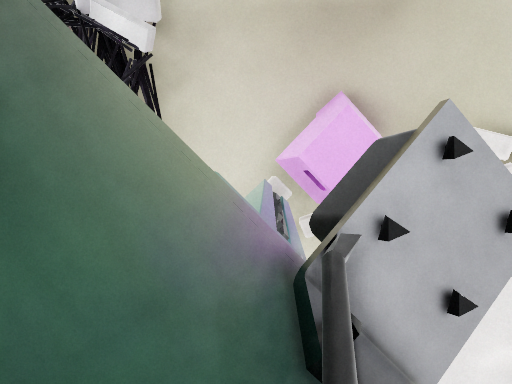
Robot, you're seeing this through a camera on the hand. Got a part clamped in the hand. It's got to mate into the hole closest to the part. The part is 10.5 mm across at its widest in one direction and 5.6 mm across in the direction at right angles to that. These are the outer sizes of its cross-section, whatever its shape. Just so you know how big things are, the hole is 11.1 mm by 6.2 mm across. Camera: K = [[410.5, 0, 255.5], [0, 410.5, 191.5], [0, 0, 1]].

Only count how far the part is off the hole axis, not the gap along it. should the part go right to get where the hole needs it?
yes
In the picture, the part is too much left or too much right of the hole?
Too much left
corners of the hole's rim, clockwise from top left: x=302, y=170, x=308, y=170, x=327, y=190, x=321, y=190
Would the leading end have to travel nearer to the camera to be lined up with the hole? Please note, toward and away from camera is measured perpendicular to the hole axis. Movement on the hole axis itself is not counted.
yes
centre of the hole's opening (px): x=315, y=180
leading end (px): x=283, y=184
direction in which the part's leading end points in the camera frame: [0.69, -0.72, 0.05]
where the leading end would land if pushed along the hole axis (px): x=295, y=170
